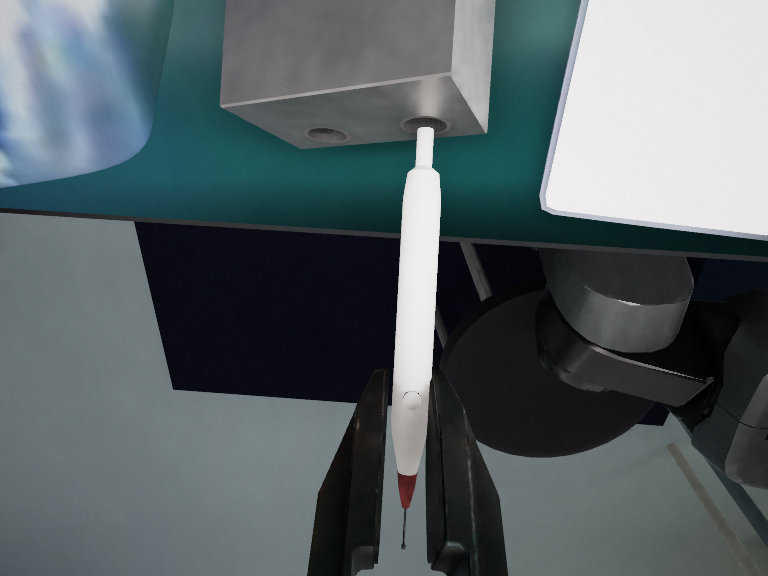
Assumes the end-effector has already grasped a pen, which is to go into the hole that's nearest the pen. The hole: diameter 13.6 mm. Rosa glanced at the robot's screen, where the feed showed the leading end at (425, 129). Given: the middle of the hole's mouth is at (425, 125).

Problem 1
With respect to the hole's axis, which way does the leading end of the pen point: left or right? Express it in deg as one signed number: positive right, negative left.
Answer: -0.3
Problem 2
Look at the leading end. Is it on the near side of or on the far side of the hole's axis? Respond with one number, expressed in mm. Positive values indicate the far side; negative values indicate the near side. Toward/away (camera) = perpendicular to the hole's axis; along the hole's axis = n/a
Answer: 2.1
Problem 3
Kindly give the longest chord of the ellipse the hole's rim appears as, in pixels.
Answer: 44
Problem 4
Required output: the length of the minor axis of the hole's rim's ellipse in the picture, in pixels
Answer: 16
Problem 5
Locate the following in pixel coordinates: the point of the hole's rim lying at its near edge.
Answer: (425, 117)
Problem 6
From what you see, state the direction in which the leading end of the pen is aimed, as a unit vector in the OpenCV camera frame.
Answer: [0.06, -1.00, 0.01]
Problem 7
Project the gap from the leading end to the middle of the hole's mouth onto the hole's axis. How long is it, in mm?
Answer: 0.6 mm
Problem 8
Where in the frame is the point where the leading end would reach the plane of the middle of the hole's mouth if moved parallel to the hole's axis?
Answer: (425, 128)
